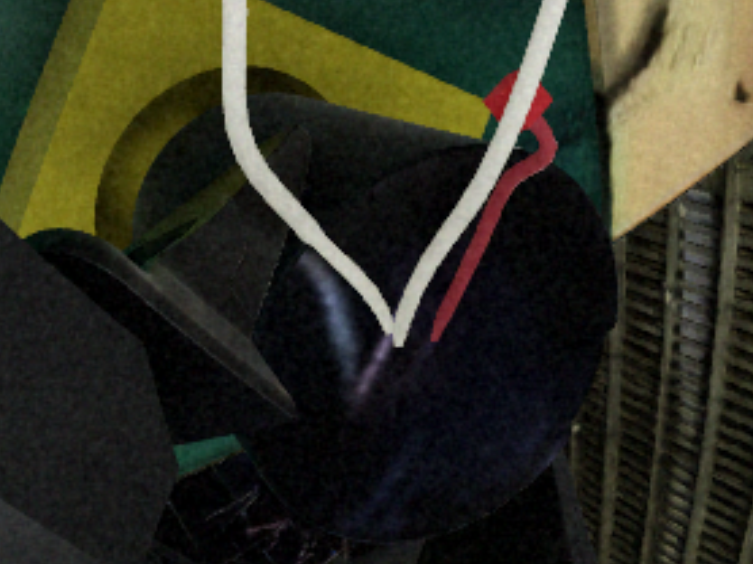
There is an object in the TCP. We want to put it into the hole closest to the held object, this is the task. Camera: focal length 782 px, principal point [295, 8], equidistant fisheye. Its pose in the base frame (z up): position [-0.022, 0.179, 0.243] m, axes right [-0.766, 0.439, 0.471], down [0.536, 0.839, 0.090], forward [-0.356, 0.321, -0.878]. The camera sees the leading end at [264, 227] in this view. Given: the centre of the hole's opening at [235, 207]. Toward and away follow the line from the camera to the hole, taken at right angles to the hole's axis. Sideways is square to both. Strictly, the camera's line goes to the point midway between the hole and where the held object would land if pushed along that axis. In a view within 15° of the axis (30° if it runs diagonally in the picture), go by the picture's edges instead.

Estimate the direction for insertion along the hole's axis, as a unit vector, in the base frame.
[0.00, 0.00, -1.00]
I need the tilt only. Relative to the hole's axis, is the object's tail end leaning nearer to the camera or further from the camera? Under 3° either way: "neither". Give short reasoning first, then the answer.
If it were straight, the object would be seen about 33° from end-on
It's seen about 24° from end-on
Its tail end leans 33 - 24 = 9° nearer to the camera, so its leading end points further from the camera
Answer: Nearer
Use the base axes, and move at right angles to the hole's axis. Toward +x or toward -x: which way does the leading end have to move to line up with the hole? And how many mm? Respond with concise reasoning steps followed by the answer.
Move toward the bottom of the picture ≈ 0.5 mm, along [0.96, 0.30, 0.00]
Move further from the camera ≈ -6.1 mm, along [-0.30, 0.96, 0.00]
x: 0.5 × 0.96 + -6.1 × -0.3 = 2.3 mm
Answer: 2.3 mm +x
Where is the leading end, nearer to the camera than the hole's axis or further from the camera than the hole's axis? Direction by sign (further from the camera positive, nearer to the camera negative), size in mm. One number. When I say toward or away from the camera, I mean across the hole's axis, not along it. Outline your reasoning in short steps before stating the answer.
Leading end at [264, 227], hole at [235, 207]
Gap along the axis ≈ 9.0 mm
Pushed straight in, it lands at [251, 217]
Its miss has a component of 18.1 px further from the camera
Scale that way ≈ 2.96 px/mm
Offset = 18.1 / 2.96 = 6.1 mm
Answer: 6.1
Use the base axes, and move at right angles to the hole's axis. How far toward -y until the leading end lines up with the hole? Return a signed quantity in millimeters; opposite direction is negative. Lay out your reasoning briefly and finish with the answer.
Move toward the bottom of the picture ≈ 0.5 mm, along [0.96, 0.30, 0.00]
Move further from the camera ≈ -6.1 mm, along [-0.30, 0.96, 0.00]
y: 0.5 × 0.3 + -6.1 × 0.96 = -5.7 mm
Answer: 5.7
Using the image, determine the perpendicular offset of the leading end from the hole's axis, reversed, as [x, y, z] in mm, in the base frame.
[2.3, -5.7, 0.0]
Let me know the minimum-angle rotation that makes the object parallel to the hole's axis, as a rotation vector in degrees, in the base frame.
[-9, -2, 0]
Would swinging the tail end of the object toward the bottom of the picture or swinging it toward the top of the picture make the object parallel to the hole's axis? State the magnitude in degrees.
0°
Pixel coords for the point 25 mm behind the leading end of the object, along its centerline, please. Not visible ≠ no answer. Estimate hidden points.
[297, 251]
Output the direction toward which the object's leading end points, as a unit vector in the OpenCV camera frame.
[-0.37, 0.02, 0.93]
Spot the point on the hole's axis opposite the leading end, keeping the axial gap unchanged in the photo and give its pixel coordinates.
[248, 217]
